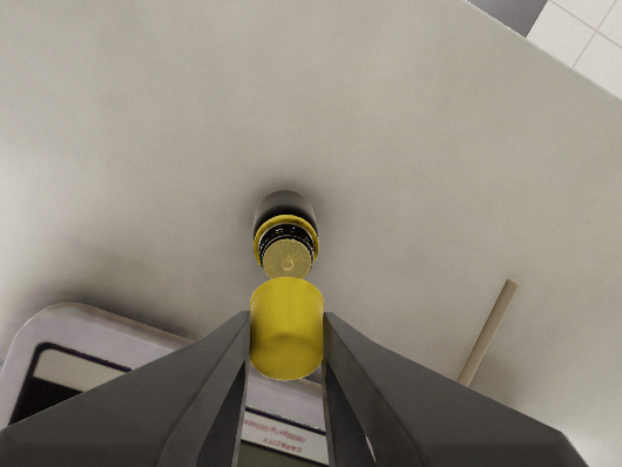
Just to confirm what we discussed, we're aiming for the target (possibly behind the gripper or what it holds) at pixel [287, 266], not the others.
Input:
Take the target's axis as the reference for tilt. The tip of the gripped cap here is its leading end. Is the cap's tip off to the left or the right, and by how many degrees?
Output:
The right, 2.5°

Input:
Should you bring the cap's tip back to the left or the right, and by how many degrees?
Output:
The left, 2.5°

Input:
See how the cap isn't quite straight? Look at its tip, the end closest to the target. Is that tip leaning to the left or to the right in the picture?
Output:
Right

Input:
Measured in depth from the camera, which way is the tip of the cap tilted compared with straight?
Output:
Toward the camera

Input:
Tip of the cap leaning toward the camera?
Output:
Yes

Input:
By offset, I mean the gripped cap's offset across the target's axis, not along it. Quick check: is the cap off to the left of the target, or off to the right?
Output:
It's off to the left.

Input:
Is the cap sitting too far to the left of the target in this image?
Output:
Yes

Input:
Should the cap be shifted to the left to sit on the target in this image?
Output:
No

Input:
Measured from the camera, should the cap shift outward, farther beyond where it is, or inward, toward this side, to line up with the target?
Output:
Inward
